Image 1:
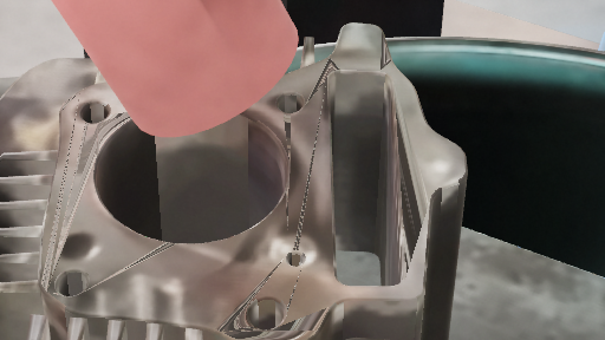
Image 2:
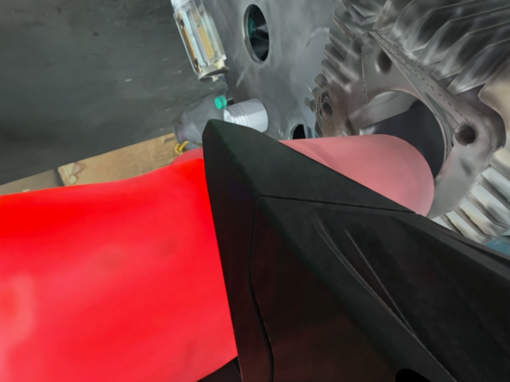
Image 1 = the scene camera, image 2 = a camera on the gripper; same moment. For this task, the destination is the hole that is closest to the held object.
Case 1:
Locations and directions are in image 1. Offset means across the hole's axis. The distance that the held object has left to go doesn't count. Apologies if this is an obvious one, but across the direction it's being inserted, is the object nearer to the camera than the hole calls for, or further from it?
further
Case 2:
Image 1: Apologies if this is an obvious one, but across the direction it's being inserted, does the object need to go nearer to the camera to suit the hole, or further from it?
nearer
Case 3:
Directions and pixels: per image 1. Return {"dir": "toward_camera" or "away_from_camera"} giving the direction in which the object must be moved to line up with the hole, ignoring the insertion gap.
{"dir": "toward_camera"}
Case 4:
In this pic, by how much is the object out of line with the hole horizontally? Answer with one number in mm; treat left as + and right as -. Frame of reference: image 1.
-6 mm
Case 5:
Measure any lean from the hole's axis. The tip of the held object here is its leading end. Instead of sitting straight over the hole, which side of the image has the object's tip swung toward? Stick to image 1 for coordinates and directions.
Right
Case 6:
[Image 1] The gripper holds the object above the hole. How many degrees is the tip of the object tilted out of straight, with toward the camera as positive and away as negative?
+9.4°
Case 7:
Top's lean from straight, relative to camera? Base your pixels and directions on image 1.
9.4° away from the camera.
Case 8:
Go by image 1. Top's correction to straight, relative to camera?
9.4° toward the camera.
